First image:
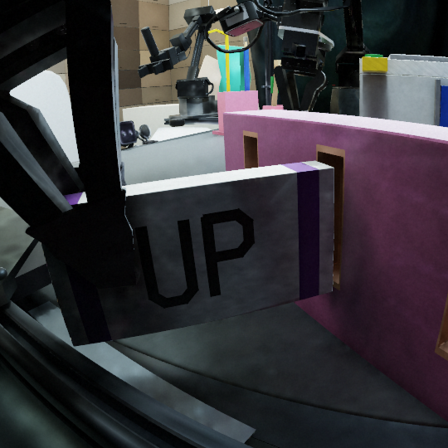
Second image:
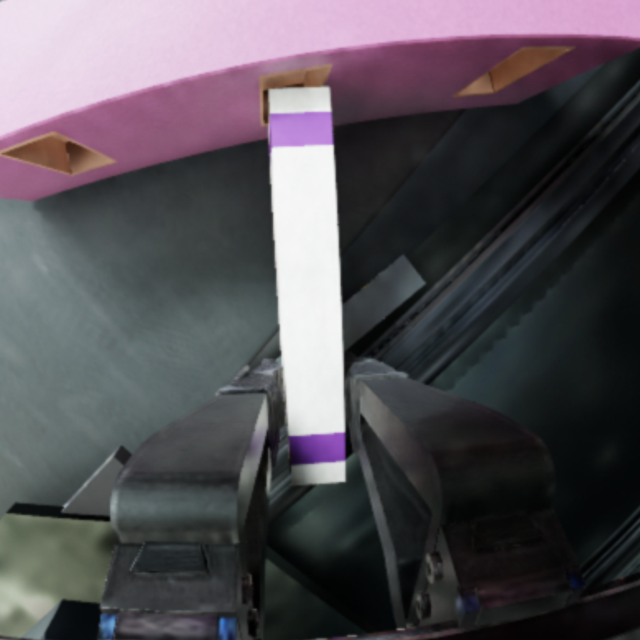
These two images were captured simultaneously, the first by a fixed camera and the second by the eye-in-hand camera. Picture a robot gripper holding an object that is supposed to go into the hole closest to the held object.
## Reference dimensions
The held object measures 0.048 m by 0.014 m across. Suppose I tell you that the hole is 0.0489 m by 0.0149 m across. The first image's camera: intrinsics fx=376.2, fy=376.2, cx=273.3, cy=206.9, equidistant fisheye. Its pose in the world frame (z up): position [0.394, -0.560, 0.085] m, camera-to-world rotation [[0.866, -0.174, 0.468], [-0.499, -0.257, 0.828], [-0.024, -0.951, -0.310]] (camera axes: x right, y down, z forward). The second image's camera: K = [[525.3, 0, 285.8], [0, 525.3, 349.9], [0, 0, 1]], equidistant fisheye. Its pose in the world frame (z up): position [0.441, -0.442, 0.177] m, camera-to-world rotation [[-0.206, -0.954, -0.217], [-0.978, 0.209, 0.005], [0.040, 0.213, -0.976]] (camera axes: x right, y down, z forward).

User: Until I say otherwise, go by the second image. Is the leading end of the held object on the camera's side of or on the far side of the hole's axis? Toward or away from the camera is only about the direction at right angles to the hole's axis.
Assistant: Far side
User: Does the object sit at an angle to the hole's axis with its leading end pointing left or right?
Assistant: Right
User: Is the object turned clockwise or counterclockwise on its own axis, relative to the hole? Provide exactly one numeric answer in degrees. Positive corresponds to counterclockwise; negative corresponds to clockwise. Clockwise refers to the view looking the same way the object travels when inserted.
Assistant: 0.3
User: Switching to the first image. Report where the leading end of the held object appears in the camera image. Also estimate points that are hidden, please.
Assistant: [324, 227]
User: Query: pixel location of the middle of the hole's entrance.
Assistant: [329, 218]
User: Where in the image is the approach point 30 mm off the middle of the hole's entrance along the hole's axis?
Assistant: [257, 236]
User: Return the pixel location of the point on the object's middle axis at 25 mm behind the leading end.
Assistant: [261, 239]
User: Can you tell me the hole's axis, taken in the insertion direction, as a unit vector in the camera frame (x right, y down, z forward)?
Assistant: [0.87, -0.17, 0.47]
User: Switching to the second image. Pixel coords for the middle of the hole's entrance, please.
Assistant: [290, 100]
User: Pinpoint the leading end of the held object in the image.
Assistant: [293, 110]
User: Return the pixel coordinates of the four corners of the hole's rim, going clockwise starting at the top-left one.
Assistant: [262, 78], [328, 67], [310, 115], [263, 124]
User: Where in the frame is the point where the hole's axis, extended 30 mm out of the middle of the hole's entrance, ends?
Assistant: [314, 207]
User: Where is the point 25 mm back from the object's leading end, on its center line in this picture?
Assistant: [299, 199]
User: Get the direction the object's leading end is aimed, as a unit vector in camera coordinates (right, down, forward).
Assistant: [-0.06, -0.97, -0.23]
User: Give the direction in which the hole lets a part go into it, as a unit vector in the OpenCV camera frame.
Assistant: [-0.21, -0.95, -0.22]
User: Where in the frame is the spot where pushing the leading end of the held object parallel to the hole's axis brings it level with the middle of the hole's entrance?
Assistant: [292, 102]
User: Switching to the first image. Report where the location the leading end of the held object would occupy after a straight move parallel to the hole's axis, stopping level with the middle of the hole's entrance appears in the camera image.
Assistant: [329, 226]
